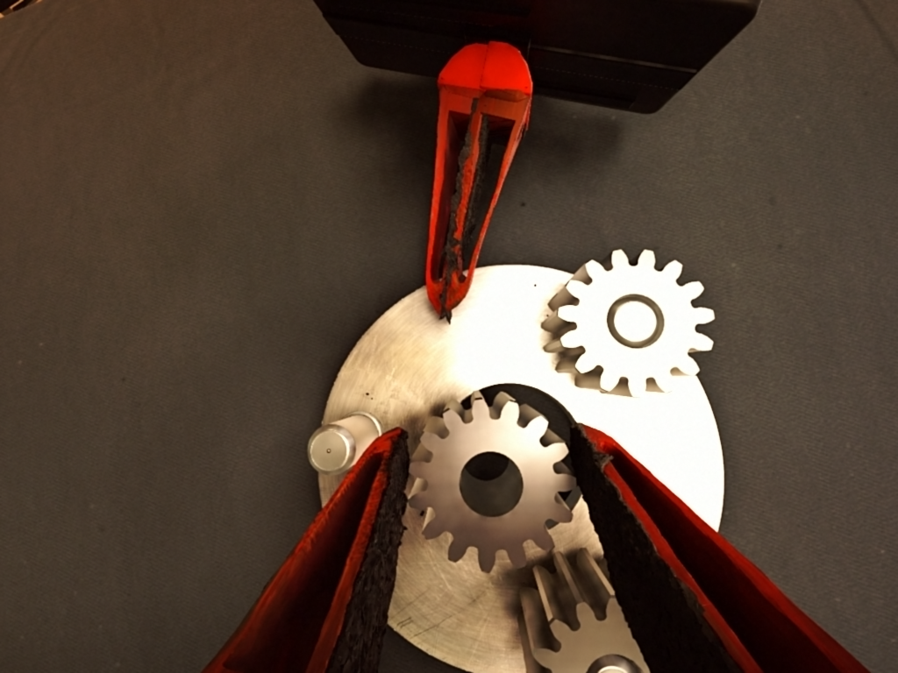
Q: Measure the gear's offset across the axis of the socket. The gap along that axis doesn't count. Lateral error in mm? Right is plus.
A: -9 mm
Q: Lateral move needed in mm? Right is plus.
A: 9 mm
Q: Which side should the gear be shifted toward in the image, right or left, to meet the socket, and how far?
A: Right, 9 mm
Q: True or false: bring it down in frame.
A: True
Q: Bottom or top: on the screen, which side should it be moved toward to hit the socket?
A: bottom
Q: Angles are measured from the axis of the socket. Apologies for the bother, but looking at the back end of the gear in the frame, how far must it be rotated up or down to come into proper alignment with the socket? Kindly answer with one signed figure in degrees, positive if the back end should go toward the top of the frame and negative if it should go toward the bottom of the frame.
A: +2.3°
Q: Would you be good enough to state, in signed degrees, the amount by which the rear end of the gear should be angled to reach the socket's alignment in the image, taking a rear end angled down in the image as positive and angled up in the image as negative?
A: -2.3°
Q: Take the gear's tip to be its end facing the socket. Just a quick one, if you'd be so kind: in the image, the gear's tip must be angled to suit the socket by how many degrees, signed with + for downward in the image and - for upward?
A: +2.3°
